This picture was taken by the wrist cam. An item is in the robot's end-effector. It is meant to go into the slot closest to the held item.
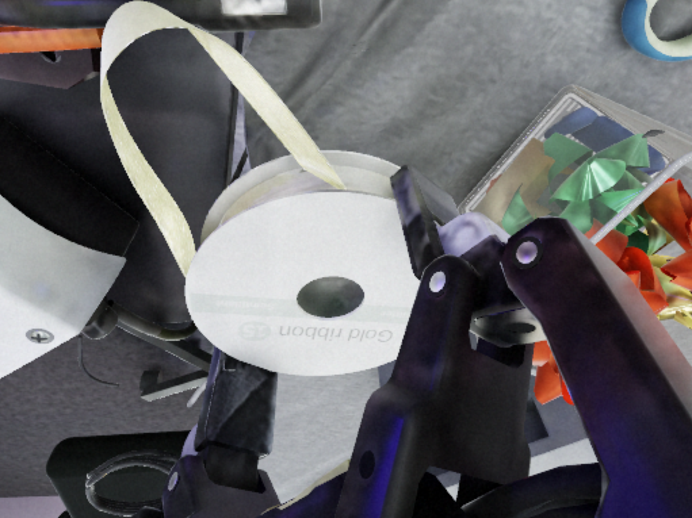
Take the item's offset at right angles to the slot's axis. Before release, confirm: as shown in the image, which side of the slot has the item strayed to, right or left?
Right

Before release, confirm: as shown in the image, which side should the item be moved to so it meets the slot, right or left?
Left

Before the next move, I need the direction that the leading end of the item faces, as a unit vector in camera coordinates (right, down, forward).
[0.44, 0.73, 0.53]

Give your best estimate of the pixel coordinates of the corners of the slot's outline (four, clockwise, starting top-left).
x=407, y=438, x=531, y=392, x=549, y=436, x=413, y=484

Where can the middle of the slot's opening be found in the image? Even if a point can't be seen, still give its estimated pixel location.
x=473, y=437

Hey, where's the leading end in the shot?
x=385, y=338

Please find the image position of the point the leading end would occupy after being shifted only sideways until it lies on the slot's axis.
x=381, y=334

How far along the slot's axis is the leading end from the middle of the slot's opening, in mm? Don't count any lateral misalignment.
102.6 mm

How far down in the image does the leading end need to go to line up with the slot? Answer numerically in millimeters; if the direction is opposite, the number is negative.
-2.1

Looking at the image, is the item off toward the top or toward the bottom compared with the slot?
It's off toward the bottom of the image.

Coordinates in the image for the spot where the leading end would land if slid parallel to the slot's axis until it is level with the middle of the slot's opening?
x=477, y=441

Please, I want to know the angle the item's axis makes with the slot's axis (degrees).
0
